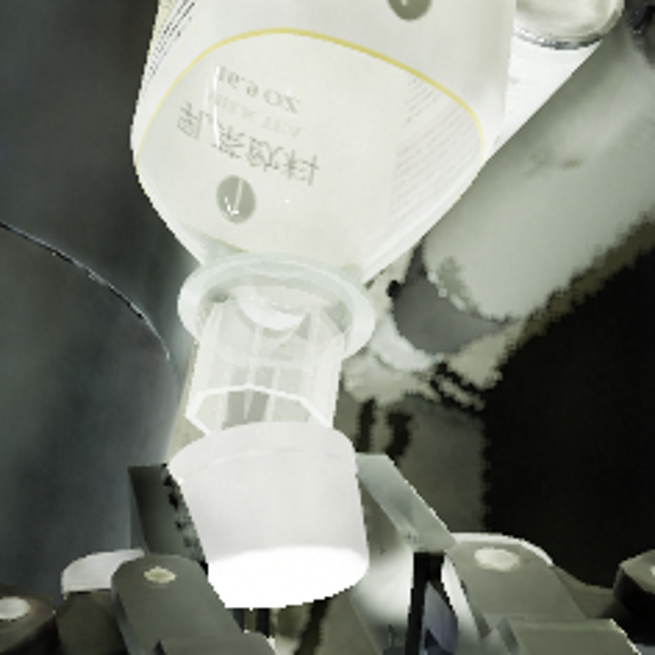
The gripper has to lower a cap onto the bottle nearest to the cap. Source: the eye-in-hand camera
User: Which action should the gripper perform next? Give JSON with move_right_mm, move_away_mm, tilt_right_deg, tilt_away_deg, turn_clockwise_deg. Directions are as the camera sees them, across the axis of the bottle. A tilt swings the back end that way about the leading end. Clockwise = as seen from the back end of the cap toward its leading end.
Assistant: {"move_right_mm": -1.4, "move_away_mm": 2.6, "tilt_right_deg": -15, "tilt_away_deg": 1, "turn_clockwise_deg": 0}
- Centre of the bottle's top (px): (256, 420)
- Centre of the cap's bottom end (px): (258, 463)
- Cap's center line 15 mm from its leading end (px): (270, 552)
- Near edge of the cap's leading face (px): (265, 420)
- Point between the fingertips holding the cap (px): (252, 516)
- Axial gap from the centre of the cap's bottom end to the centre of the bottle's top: 8.7 mm
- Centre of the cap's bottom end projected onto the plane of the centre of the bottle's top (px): (266, 415)
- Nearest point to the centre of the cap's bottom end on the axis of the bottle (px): (248, 468)
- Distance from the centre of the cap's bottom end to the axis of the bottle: 2.9 mm
